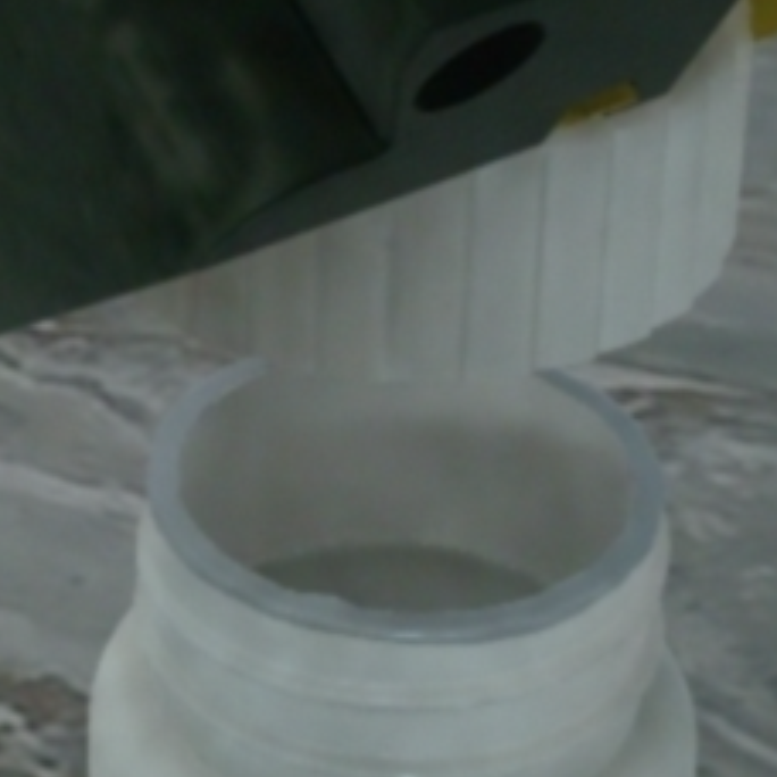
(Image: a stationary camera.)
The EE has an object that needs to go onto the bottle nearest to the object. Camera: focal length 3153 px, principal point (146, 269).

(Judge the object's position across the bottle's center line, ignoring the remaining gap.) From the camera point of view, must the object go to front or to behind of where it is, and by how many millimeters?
To behind, 3 mm
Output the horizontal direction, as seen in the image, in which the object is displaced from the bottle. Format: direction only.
left
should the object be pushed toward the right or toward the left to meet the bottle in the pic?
toward the right
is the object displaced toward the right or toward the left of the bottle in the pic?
toward the left
